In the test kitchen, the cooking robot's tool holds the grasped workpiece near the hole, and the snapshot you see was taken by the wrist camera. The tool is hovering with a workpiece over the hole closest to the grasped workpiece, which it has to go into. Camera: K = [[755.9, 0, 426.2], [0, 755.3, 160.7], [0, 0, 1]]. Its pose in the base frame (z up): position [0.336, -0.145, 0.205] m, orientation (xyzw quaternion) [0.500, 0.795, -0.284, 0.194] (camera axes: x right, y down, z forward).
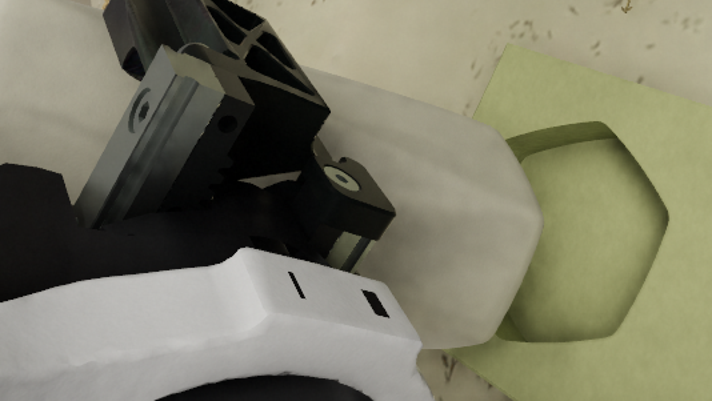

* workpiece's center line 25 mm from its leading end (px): x=392, y=220
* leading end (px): x=449, y=238
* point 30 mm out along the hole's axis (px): x=501, y=211
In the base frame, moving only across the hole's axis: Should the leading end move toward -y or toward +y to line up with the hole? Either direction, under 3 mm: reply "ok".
+y
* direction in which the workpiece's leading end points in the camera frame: [0.69, 0.28, 0.67]
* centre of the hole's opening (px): x=550, y=230
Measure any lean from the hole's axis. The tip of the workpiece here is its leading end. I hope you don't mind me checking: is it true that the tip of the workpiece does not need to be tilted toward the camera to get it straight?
Yes
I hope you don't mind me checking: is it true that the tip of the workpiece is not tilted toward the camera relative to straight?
No
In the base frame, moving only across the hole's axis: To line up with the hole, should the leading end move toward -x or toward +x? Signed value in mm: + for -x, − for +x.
15.8
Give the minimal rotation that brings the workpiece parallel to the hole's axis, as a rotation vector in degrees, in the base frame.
[-8, -1, 0]
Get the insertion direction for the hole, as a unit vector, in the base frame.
[0.00, 0.00, -1.00]
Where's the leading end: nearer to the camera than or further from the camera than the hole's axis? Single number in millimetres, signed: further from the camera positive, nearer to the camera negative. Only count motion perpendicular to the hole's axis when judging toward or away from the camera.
22.1
